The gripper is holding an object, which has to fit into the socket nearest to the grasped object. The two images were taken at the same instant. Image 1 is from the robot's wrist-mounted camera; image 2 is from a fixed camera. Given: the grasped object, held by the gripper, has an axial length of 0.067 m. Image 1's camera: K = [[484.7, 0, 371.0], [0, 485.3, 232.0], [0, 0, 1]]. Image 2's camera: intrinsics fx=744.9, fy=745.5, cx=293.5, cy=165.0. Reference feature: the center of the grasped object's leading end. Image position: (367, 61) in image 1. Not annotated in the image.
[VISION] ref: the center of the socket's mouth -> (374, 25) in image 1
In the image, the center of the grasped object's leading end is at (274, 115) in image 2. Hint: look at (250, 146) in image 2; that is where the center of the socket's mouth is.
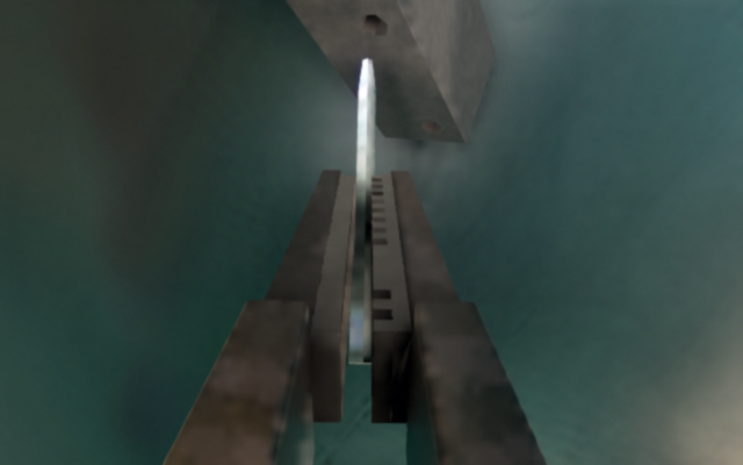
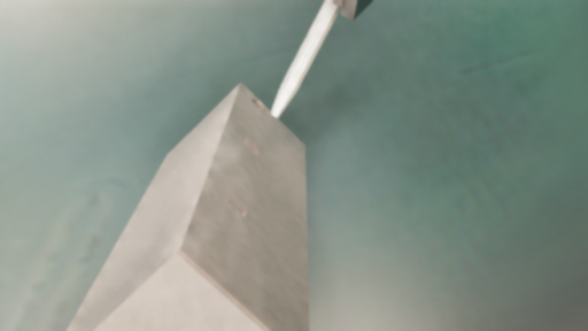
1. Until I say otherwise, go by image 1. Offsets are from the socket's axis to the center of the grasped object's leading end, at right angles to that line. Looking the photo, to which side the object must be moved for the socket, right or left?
Left

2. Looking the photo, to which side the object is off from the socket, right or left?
Right
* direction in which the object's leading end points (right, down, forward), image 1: [0.01, -0.95, 0.30]
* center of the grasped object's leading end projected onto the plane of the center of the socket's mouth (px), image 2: (247, 141)
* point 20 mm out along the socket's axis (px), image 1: (345, 96)
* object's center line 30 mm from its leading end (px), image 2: (330, 9)

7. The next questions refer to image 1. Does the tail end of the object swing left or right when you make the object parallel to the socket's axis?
left

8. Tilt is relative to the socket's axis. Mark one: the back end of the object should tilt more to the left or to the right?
left
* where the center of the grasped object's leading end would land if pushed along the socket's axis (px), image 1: (381, 28)
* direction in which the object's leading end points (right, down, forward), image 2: [-0.47, 0.87, 0.16]
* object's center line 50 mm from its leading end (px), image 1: (363, 274)
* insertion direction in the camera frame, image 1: [0.33, -0.91, 0.26]

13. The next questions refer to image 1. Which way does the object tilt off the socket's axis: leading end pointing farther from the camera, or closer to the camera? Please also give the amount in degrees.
farther, 6°

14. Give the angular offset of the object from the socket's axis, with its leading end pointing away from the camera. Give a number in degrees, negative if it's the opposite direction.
+6
